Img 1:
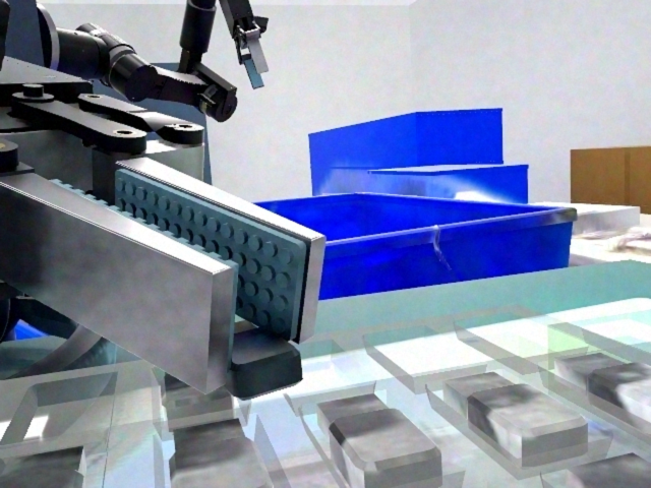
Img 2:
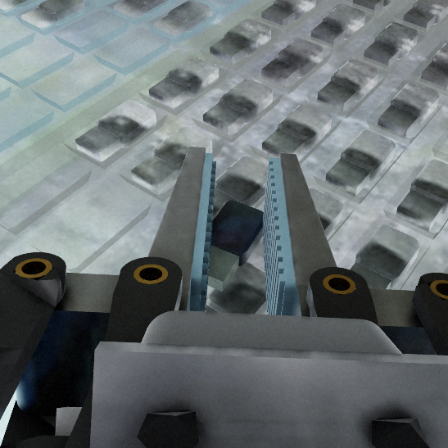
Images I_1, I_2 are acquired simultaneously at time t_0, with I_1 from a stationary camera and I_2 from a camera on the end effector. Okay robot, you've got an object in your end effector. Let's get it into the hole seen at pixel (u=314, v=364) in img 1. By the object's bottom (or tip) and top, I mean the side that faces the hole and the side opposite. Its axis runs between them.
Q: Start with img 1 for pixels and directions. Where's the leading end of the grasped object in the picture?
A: [247, 369]

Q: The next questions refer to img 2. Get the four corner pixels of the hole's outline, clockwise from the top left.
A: [90, 283], [170, 213], [218, 240], [141, 317]

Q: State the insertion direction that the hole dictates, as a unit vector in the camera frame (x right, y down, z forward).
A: [-0.04, 0.71, 0.71]

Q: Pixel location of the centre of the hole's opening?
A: [156, 261]

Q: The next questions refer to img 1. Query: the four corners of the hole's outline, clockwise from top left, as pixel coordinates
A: [259, 350], [332, 339], [379, 382], [290, 398]

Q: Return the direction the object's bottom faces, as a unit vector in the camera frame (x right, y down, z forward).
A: [0.09, 0.98, 0.20]

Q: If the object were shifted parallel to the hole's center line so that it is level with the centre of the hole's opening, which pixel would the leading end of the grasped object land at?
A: [249, 395]

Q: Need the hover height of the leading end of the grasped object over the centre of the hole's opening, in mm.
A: 5.5 mm

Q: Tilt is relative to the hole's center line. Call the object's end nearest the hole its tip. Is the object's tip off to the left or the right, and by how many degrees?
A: The right, 2°

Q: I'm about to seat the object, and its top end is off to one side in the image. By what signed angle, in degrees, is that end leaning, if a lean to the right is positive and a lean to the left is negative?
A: -2°

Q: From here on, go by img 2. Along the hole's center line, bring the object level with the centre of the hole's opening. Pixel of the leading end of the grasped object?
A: [226, 263]

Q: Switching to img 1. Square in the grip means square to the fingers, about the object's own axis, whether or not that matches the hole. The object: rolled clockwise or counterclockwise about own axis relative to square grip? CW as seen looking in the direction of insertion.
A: clockwise

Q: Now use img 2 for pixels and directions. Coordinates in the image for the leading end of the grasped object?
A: [226, 251]

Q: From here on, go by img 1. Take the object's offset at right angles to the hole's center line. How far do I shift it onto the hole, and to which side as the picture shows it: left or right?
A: 14.8 mm to the right

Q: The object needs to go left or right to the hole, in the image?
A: Right

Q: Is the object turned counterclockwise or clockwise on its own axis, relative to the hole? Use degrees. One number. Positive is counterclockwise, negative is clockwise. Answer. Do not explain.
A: 11

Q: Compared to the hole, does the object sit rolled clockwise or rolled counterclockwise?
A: counterclockwise

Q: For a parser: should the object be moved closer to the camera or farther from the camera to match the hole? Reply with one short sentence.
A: It should be moved farther from the camera.

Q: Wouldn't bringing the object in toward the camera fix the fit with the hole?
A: No

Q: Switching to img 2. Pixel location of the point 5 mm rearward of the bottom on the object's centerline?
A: [227, 240]

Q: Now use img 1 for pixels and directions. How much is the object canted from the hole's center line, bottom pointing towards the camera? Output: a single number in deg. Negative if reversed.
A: -3

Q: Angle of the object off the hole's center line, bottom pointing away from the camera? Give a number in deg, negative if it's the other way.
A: 3

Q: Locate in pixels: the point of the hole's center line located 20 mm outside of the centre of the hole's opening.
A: [308, 282]

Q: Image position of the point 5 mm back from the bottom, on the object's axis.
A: [244, 347]

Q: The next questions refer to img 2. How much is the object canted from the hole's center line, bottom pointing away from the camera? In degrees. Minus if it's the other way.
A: 0

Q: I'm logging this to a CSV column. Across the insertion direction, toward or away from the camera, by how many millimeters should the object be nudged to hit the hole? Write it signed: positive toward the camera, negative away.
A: -3.7
